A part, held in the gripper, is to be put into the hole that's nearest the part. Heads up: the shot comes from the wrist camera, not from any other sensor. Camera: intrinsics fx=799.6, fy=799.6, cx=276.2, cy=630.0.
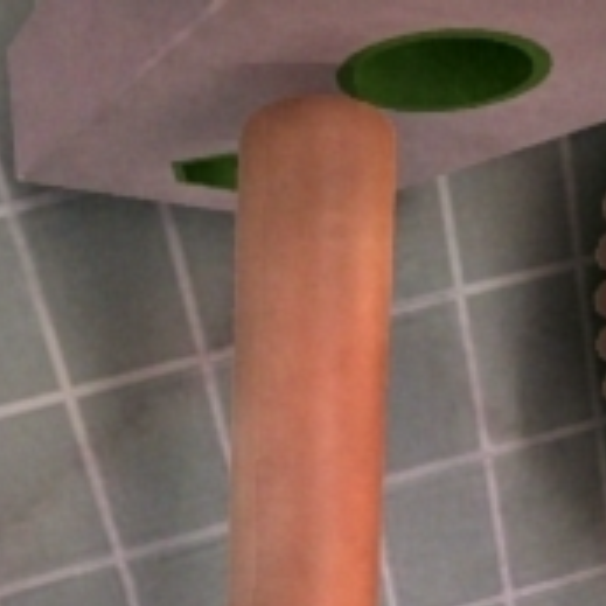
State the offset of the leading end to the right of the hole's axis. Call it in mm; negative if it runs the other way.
-18.9
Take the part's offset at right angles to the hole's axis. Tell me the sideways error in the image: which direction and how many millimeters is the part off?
Left, 18.9 mm
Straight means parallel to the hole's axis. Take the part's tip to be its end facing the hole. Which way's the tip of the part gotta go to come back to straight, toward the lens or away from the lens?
Toward
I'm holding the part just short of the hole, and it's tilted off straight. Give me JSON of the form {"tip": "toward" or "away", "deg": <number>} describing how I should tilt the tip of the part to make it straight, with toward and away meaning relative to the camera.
{"tip": "toward", "deg": 4}
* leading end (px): [317, 121]
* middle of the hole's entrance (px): [441, 75]
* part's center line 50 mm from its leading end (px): [307, 447]
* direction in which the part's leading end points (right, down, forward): [0.02, -0.98, -0.21]
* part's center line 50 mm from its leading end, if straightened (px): [311, 447]
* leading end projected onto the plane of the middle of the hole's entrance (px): [318, 76]
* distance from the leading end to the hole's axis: 19.0 mm
